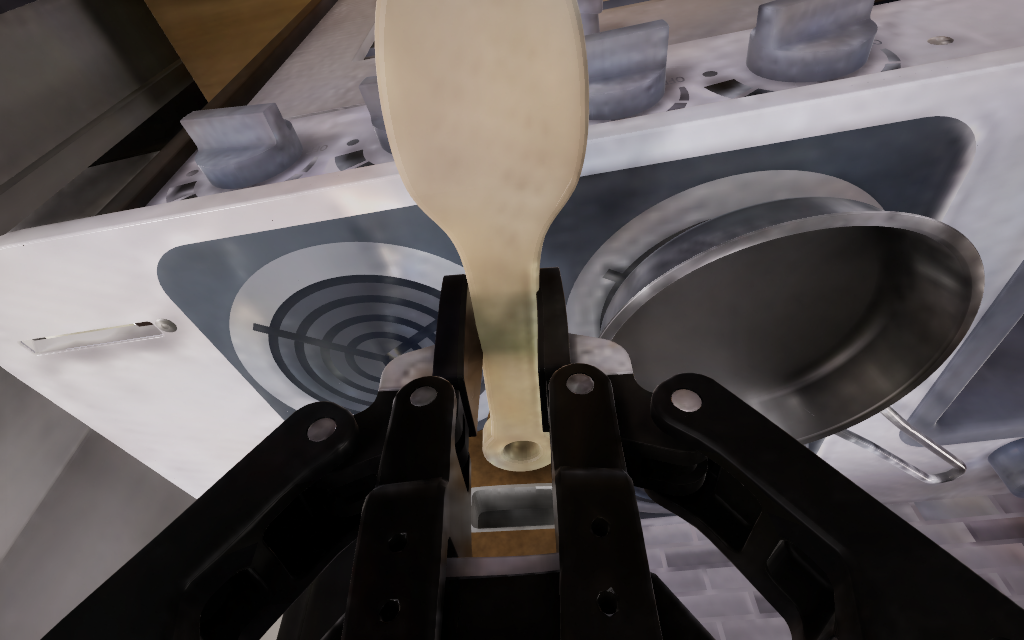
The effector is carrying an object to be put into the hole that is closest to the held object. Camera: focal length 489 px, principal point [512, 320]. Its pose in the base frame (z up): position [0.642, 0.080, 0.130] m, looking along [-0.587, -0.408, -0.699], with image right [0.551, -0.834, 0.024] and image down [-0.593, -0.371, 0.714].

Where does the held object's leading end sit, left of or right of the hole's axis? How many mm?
Right, 5.1 mm
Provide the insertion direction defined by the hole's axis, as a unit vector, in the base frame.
[-0.79, -0.61, 0.00]
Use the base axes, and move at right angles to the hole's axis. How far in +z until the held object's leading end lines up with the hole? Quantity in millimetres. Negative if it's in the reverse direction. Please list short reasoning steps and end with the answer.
Move right ≈ -5.1 mm, along [0.61, -0.79, -0.09]
Move away from the camera ≈ -16.3 mm, along [-0.06, 0.07, -1.00]
z: -5.1 × -0.09 + -16.3 × -1.0 = 16.8 mm
=> +16.8
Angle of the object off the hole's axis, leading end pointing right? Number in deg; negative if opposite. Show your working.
Leading end at [523, 460]
50 mm back along its center line: [514, 370]
If it were straight, that would be at [514, 378]
The difference has a component of 1.6 px right
At about 3.33 px/mm, that's 1.6 / 3.33 = 0.5 mm
Its rear end leans asin(0.5 / 50) = 1° that way, so its leading end points left
=> -1
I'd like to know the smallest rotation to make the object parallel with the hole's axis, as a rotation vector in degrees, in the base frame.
[2, -3, 0]
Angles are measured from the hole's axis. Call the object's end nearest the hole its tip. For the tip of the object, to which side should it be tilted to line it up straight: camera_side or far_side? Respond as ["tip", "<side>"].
["tip", "far_side"]
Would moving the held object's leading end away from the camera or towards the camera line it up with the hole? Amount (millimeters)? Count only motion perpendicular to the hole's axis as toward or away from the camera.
Towards, 16.3 mm
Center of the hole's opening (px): [515, 506]
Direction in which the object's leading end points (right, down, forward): [0.07, 0.74, 0.67]
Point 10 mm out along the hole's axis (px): [513, 493]
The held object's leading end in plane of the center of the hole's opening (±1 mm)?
Yes
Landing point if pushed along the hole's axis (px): [523, 462]
